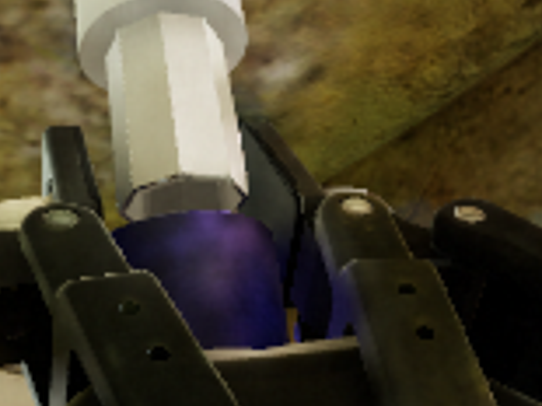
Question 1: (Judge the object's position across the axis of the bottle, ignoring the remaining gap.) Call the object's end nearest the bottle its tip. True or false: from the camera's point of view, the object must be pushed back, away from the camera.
False
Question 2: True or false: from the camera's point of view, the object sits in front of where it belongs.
False
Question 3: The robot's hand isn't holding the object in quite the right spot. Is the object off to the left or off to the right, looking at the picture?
It's off to the left.
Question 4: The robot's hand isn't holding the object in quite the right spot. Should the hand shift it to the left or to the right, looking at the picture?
It should shift it to the right.
